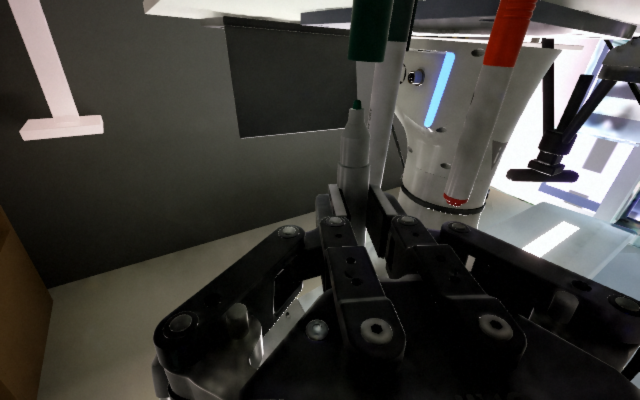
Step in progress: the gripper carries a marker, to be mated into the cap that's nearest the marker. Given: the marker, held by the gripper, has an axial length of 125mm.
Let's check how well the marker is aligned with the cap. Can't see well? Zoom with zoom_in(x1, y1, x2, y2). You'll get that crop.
zoom_in(310, 40, 450, 180)
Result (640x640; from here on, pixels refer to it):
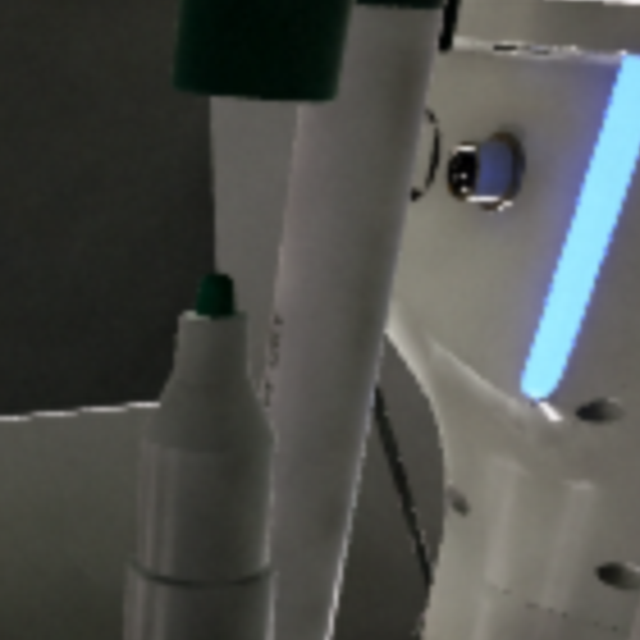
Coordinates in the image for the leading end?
(217, 273)
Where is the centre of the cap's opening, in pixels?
(253, 94)
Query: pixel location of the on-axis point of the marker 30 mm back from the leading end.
(203, 559)
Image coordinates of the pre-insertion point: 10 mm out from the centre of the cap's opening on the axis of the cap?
(240, 205)
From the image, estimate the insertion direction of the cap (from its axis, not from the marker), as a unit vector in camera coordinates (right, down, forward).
[0.05, -0.88, -0.48]
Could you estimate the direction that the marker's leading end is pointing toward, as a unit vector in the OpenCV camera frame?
[-0.01, -0.89, -0.46]
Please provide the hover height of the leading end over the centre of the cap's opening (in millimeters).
16.0 mm
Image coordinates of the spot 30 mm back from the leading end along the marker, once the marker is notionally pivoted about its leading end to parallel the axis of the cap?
(186, 557)
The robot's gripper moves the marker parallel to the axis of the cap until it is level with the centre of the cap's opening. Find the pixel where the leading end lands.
(236, 94)
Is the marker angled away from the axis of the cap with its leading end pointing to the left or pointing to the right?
Left
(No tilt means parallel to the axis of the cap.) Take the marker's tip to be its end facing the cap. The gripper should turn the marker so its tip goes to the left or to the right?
So the tip goes to the right.
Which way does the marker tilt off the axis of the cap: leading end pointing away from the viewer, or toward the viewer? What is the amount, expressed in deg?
Away, 1 deg
